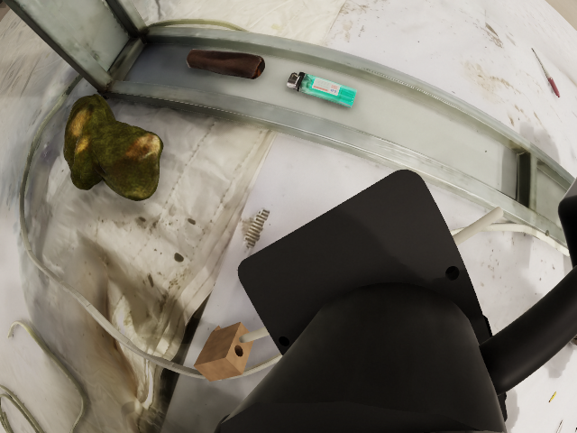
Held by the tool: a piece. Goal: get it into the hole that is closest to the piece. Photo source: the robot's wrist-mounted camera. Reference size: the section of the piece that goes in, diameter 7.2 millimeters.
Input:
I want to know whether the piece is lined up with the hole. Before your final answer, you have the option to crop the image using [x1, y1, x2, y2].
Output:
[170, 300, 270, 400]
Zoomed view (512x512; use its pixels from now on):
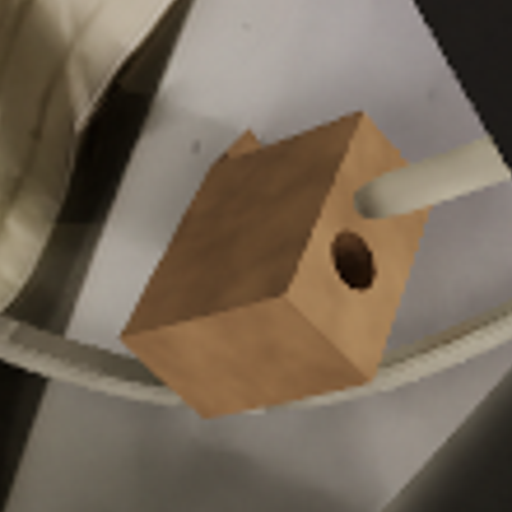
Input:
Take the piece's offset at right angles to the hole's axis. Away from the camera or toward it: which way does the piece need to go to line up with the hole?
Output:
toward
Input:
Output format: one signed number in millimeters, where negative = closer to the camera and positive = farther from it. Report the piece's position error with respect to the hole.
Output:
5.4
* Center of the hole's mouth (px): (353, 260)
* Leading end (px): (359, 205)
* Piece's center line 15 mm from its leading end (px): (429, 181)
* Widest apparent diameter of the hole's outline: 65 px
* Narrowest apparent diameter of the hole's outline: 39 px
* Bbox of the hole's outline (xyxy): [331, 229, 375, 291]
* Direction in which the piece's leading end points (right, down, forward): [-0.82, 0.49, 0.31]
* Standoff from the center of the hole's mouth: 0.9 mm
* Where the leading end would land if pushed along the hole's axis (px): (355, 207)
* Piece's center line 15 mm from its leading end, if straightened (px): (432, 180)
